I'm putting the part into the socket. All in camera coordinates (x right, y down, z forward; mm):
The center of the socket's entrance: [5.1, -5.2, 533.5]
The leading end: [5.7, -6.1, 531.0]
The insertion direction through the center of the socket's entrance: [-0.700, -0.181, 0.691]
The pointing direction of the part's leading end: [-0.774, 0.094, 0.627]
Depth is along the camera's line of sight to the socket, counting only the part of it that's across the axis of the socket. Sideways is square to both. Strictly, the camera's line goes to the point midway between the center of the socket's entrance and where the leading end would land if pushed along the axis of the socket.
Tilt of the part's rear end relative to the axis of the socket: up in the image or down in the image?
Up
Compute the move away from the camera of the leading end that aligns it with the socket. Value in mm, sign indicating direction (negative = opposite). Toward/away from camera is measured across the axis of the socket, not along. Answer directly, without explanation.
1
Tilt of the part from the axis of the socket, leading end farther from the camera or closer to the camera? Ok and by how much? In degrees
Closer, 3 deg
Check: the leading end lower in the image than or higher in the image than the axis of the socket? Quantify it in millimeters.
Higher, 1 mm
